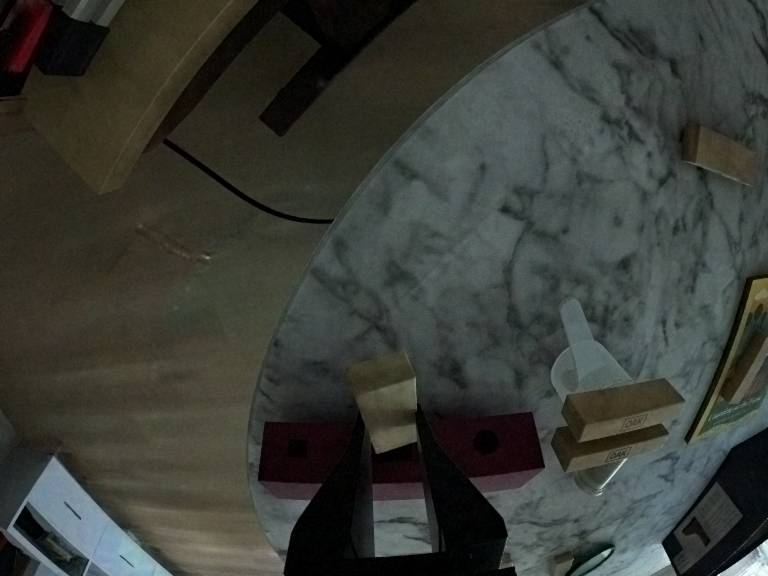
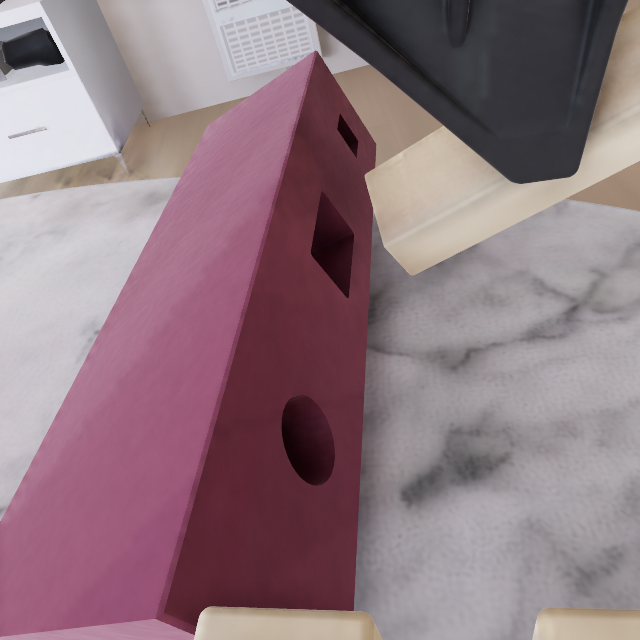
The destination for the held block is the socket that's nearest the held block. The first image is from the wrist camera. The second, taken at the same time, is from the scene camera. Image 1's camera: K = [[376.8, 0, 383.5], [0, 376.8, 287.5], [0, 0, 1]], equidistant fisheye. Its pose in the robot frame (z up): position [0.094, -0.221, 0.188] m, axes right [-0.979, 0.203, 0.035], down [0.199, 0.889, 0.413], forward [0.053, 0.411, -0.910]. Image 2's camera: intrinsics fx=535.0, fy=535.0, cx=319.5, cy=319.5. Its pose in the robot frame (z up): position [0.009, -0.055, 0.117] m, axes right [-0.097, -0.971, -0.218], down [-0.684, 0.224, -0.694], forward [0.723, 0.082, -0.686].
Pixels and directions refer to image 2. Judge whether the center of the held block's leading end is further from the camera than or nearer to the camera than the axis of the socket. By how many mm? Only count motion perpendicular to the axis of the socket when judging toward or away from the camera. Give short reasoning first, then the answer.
Image 2: leading end at (386, 225), socket at (334, 242)
Image 1: leading end at (393, 437), socket at (392, 448)
Let g be the gap along the axis, d the offset away from image 2's camera, and s the offset downward in image 2
s ≈ 1.6 mm
In image 2 it looks 13.0 mm out along the axis: 0.92 g + 0.39 d = 13.0
In image 1 it looks -0.2 mm across the axis (right is positive): -0.91 d + 0.41 s = -0.2
Solving: g = 13.7 mm, d = 0.9 mm
So: Further, 0.9 mm
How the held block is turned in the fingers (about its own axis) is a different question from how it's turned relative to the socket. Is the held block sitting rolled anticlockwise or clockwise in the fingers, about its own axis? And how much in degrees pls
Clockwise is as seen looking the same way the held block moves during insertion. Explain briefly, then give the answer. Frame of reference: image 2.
Across its leading end, its midline runs from (376, 190) to (397, 263)
Square in the fingers, that would run from (382, 198) to (391, 256)
So it's rolled about 14° anticlockwise
So: Anticlockwise, 14 degrees
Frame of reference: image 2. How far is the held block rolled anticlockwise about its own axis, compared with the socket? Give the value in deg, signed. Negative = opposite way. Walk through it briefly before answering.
Across its leading end, its midline runs from (376, 190) to (397, 263)
Matched to the socket, that would run from (382, 199) to (390, 255)
So it's rolled about 15° anticlockwise
So: 15
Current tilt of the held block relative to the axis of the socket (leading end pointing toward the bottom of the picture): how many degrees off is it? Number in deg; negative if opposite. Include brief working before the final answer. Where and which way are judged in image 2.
Leading end at (386, 225)
50 mm back along its center line: (600, 104)
If it were straight, that would be at (609, 119)
The difference has a component of 17.2 px toward the top of the picture
At about 5.05 px/mm, that's 17.2 / 5.05 = 3.4 mm
Its back end leans asin(3.4 / 50) = 4° that way, so its leading end points toward the bottom of the picture
So: 4
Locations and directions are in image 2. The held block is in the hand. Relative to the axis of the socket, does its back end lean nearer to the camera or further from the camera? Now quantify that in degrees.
Further, 4 degrees
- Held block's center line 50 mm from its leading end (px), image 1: (385, 399)
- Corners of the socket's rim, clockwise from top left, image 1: (369, 436), (414, 434), (416, 460), (370, 461)
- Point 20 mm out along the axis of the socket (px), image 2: (406, 208)
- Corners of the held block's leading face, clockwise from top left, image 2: (362, 173), (389, 206), (411, 278), (382, 248)
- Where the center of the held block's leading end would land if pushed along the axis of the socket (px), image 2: (338, 248)
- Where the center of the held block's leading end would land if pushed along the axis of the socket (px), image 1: (392, 445)
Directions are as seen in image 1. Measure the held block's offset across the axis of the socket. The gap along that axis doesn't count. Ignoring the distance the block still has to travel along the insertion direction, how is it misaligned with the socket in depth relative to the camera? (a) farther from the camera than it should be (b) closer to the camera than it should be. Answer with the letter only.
a
